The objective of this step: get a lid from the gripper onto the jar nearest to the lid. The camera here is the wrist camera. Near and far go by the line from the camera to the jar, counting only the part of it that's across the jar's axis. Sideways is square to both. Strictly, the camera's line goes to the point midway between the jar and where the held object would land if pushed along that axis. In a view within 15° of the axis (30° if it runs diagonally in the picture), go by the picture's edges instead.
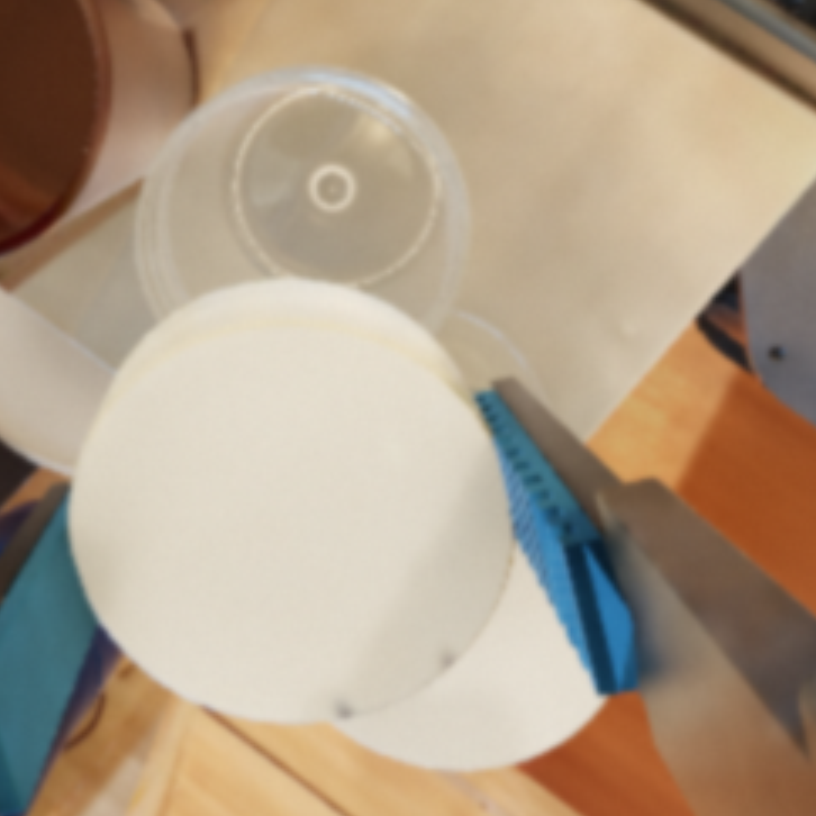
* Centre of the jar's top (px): (291, 246)
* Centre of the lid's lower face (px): (287, 462)
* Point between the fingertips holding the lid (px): (290, 485)
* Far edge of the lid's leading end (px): (217, 619)
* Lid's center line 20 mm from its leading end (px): (289, 532)

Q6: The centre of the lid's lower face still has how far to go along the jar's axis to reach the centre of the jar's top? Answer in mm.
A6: Can't tell exactly when looking along the axis: roughly 10 to 25 mm. A side view would settle it.
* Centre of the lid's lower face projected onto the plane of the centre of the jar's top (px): (297, 431)

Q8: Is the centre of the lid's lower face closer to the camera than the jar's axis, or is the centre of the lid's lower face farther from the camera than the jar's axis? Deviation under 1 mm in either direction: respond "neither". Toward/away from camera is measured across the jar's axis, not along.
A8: Farther

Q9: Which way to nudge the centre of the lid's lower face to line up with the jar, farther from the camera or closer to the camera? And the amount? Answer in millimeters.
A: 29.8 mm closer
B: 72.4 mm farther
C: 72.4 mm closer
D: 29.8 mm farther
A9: A
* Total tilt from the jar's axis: 9°
